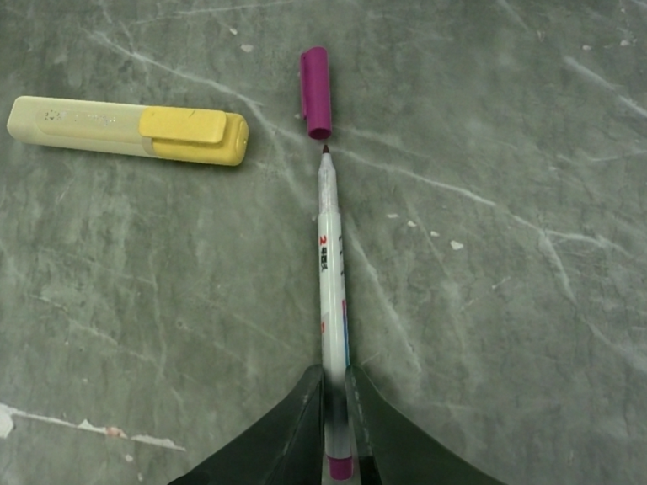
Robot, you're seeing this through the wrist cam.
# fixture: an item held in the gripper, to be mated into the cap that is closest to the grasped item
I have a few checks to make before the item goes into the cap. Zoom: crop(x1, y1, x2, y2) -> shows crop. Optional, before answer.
crop(270, 110, 380, 220)
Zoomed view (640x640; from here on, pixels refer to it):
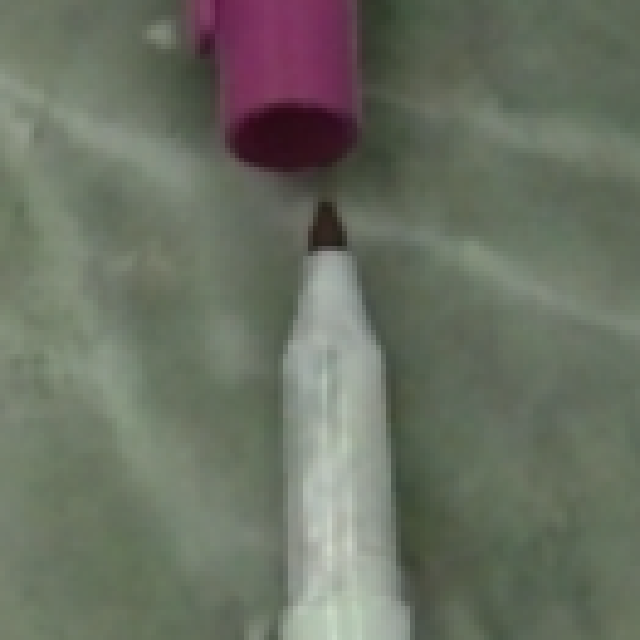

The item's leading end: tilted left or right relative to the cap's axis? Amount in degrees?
1 degree right

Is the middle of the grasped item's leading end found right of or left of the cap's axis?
right

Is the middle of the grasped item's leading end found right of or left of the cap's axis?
right

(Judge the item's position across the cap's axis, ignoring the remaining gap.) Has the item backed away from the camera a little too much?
Yes

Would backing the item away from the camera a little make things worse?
Yes

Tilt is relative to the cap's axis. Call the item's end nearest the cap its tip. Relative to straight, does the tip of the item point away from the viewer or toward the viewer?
away

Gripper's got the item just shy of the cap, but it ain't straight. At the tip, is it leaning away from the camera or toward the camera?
Away
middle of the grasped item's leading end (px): (325, 201)
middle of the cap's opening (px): (292, 139)
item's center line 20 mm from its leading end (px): (336, 430)
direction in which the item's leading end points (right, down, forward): [-0.04, -0.98, 0.22]
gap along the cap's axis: 3.0 mm
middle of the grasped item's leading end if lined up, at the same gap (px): (294, 174)
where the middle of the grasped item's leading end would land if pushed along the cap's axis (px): (323, 167)
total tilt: 4 degrees
